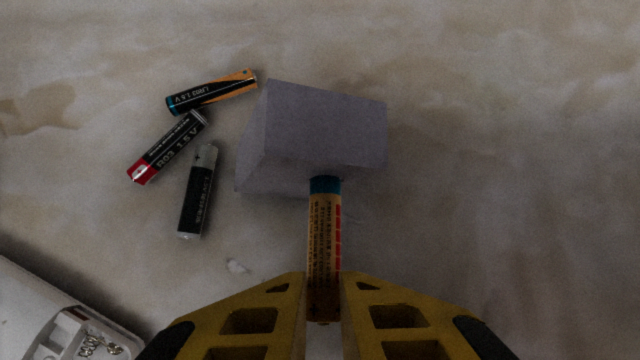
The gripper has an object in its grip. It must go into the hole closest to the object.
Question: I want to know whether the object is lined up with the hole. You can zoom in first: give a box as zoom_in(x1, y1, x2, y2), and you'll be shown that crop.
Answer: zoom_in(240, 150, 400, 310)
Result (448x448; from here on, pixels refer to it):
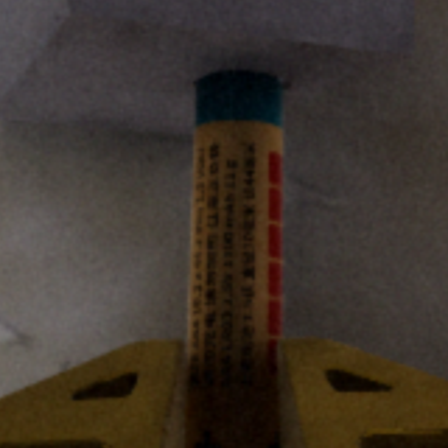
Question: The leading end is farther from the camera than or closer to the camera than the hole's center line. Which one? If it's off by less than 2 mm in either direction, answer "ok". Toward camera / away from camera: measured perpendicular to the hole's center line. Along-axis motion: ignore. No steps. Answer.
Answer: Closer
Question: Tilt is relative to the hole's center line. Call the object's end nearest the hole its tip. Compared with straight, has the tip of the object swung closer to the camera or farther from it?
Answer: farther
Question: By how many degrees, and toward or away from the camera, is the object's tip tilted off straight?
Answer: 5.3 degrees, away from the camera.
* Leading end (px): [239, 79]
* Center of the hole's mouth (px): [242, 84]
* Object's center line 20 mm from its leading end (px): [236, 254]
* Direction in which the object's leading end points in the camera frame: [0.02, -0.95, 0.30]
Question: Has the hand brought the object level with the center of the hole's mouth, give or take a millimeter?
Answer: Yes
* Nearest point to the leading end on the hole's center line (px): [242, 91]
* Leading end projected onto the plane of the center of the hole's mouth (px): [239, 71]
